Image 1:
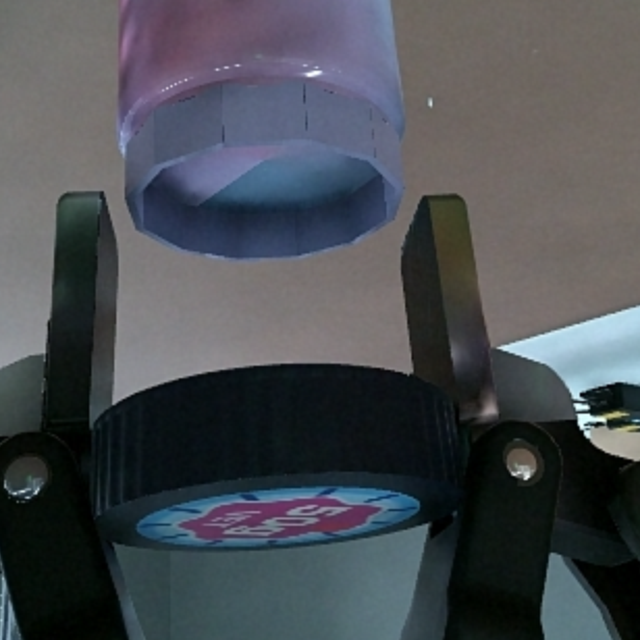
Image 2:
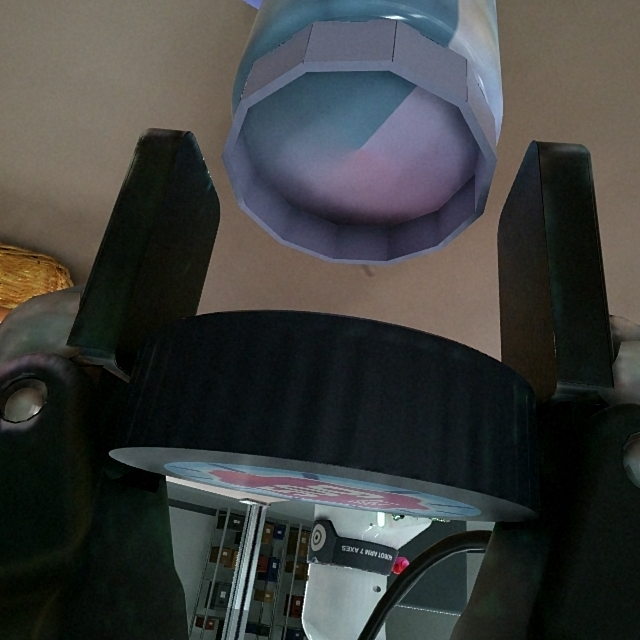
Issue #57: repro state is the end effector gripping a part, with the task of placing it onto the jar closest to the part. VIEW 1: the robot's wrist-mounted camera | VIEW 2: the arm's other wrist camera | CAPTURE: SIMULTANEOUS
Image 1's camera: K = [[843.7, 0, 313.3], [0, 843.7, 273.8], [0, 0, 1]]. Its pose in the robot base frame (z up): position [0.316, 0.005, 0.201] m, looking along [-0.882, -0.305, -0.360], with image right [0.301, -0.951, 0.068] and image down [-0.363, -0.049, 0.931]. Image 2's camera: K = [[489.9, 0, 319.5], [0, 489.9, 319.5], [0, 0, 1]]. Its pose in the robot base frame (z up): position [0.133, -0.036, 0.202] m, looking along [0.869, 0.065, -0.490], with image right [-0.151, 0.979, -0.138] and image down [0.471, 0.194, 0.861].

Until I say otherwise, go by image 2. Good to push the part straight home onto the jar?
No. Tilt the part's rear end 6 degrees closer to the camera, pivoting on its leading end. Shift the part 0.07 cm left and 0.28 cm closer to the camera. Then slide it straight on.

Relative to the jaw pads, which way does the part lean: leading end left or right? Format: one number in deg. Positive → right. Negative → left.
+1
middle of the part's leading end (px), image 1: x=275, y=425
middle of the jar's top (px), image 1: x=265, y=209
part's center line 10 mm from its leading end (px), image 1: x=279, y=494
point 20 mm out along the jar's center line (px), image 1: x=271, y=325
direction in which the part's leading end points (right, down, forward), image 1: [-0.08, -0.89, 0.45]
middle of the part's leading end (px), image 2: x=332, y=390
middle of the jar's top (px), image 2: x=355, y=185
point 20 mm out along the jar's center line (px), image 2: x=341, y=282
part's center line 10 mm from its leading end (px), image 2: x=322, y=464
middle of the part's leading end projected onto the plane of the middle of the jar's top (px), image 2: x=358, y=197
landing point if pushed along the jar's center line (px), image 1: x=263, y=202
